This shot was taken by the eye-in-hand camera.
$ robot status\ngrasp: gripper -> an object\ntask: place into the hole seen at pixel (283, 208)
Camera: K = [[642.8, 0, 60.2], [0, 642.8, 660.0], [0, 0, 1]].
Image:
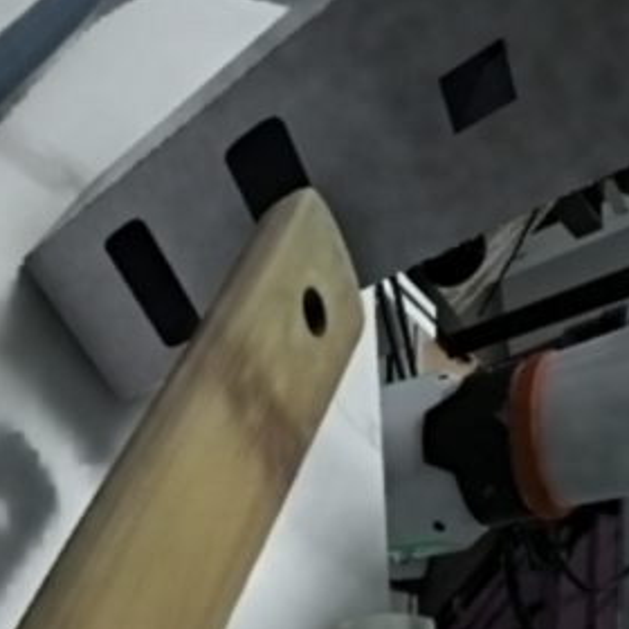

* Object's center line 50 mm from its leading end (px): [217, 452]
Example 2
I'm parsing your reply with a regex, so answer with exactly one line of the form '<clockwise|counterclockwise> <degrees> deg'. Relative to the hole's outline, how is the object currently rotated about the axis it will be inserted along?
clockwise 2 deg
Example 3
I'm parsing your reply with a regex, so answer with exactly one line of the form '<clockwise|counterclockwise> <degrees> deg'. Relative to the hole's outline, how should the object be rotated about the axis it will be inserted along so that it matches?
counterclockwise 2 deg
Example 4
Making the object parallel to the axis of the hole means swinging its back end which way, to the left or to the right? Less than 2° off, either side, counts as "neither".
neither
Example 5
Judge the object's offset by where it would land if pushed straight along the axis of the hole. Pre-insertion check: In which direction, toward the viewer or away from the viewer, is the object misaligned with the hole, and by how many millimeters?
Toward the viewer, 7.1 mm
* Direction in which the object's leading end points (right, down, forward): [0.45, -0.79, 0.41]
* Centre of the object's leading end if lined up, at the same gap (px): [249, 262]
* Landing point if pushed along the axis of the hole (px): [354, 198]
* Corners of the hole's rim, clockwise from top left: [220, 152], [278, 108], [344, 262], [287, 290]
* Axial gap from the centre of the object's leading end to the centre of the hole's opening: 19.2 mm
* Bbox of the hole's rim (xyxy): [220, 108, 344, 290]
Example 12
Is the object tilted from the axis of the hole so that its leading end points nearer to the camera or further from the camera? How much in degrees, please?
0°
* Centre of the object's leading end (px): [322, 255]
